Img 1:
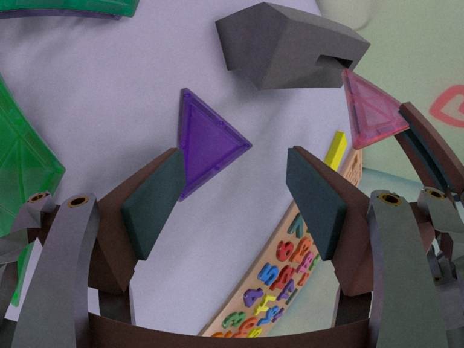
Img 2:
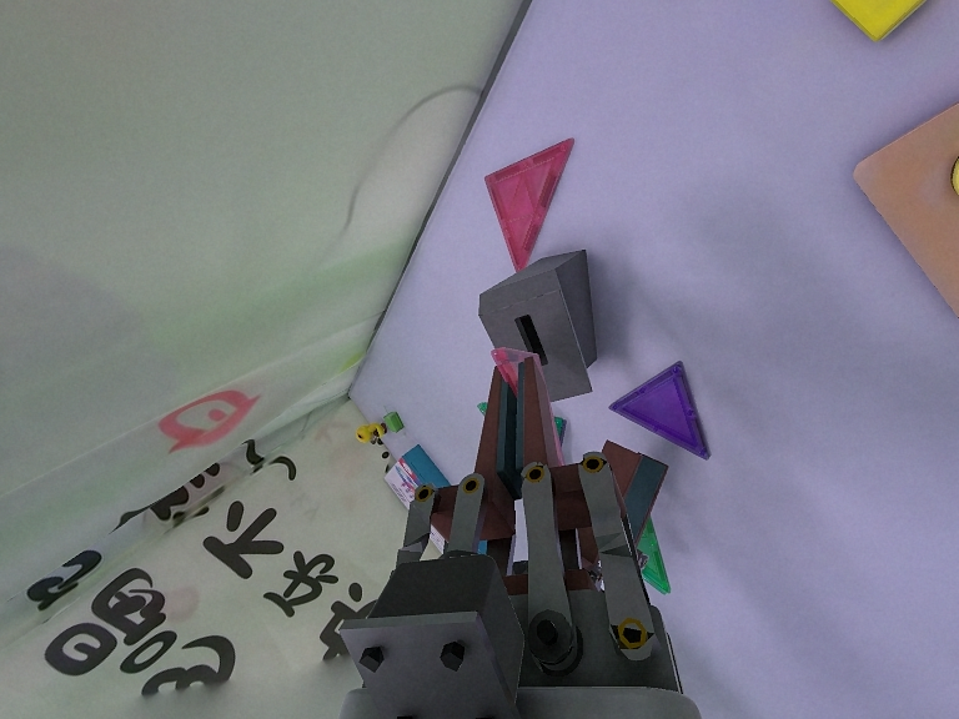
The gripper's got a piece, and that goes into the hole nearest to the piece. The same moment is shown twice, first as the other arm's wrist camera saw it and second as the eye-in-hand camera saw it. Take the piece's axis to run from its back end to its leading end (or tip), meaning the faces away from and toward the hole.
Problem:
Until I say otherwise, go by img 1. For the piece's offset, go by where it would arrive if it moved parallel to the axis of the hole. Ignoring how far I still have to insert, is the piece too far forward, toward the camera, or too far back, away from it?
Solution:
It's too far forward.
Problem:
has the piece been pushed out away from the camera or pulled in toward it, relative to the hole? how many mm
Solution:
pulled in toward the camera, 2.2 mm
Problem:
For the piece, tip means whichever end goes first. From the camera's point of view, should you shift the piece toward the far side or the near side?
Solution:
The far side
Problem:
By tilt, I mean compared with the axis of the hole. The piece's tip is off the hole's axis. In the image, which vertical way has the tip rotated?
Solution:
Down
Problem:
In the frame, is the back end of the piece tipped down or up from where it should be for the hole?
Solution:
up
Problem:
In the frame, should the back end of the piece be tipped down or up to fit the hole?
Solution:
down
